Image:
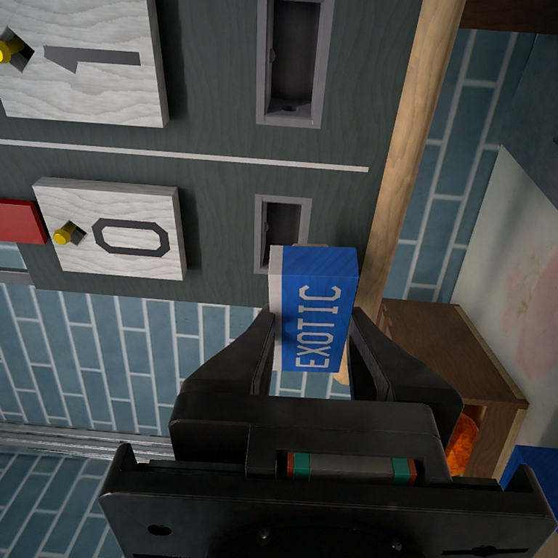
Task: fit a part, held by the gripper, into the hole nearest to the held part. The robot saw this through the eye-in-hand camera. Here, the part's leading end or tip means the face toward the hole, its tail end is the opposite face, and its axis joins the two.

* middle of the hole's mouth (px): (280, 238)
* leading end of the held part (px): (308, 270)
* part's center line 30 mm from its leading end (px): (308, 320)
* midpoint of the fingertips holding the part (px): (309, 318)
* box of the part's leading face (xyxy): [291, 242, 328, 294]
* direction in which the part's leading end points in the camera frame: [0.04, -0.76, 0.65]
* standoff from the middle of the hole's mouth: 19.3 mm
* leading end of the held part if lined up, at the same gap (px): (278, 260)
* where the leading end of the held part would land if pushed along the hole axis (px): (309, 247)
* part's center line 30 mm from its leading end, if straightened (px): (307, 312)
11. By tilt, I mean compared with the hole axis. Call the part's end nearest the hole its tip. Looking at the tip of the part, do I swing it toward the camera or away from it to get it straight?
Away
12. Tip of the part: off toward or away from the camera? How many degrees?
Toward, 9°
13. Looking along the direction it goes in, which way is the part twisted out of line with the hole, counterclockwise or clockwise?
It's twisted 3° counterclockwise out of line.
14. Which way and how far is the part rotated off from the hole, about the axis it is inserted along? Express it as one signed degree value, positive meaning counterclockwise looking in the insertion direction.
+3°
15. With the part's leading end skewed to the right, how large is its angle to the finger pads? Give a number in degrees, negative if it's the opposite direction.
0
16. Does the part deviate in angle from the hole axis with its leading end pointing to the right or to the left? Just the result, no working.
left
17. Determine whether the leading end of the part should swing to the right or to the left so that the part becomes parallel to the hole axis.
right
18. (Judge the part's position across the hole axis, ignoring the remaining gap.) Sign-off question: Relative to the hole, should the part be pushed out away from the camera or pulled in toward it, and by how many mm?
In toward the camera, 4.7 mm
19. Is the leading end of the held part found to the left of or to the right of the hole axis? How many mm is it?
right, 15.1 mm
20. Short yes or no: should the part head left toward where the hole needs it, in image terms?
Yes
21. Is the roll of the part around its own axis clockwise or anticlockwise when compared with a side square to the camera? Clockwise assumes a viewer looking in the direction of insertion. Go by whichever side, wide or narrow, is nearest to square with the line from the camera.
clockwise
